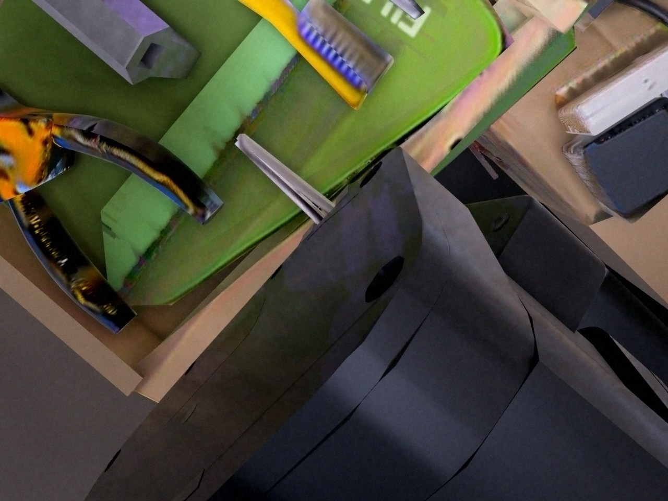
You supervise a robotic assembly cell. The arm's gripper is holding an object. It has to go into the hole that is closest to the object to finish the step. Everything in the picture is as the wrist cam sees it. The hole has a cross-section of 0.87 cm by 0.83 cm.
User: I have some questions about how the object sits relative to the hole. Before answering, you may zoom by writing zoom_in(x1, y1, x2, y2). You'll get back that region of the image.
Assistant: zoom_in(50, 0, 300, 250)
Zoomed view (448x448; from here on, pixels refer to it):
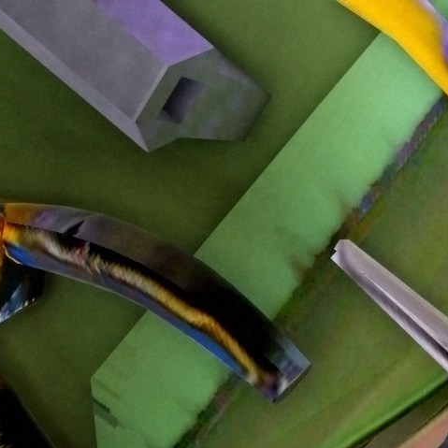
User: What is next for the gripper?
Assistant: Roll the object 4° anticlockwise, as seen from its rear end. Move the object 2 mm toward the top of the picture and 10 mm nearer to the camera. Then push it straight in.
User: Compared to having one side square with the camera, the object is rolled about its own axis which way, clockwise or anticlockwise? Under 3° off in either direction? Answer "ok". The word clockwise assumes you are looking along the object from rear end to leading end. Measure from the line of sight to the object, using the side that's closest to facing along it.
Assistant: Anticlockwise
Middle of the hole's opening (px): [180, 101]
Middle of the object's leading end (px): [338, 247]
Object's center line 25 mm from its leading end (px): [442, 336]
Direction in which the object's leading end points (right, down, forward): [-0.76, -0.65, -0.05]
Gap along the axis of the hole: 34 mm
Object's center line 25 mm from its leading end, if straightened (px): [442, 335]
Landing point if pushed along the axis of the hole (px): [194, 125]
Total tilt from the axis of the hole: 1°
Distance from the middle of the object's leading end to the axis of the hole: 10 mm
